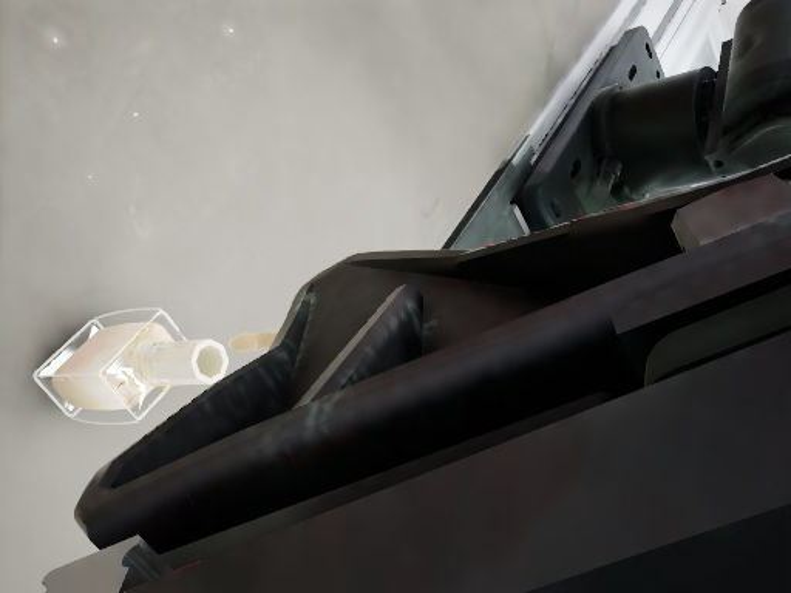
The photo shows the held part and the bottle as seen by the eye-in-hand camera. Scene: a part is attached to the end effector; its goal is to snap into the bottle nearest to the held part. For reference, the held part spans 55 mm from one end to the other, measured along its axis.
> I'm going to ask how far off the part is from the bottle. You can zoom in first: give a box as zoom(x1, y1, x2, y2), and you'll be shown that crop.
zoom(80, 150, 400, 470)
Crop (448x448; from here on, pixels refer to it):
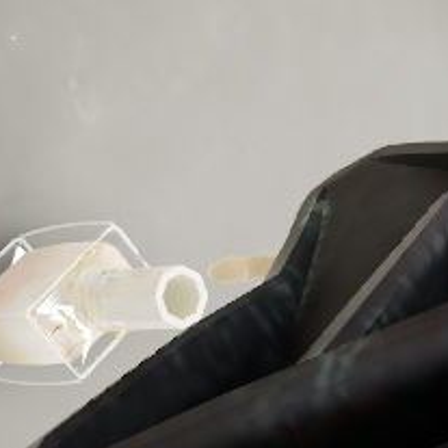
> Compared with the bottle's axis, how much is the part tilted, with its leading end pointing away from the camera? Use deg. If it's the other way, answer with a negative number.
+2
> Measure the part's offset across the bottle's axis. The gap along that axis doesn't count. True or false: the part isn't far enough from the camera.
True
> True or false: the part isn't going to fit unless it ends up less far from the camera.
False
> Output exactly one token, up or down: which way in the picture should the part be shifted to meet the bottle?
down
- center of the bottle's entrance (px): x=181, y=296
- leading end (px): x=213, y=270
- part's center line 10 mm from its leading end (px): x=254, y=267
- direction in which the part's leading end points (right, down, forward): [-0.73, 0.08, 0.68]
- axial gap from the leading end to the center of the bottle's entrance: 28.6 mm
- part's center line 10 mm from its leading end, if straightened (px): x=256, y=267
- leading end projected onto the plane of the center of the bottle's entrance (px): x=107, y=277
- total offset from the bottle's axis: 15.3 mm
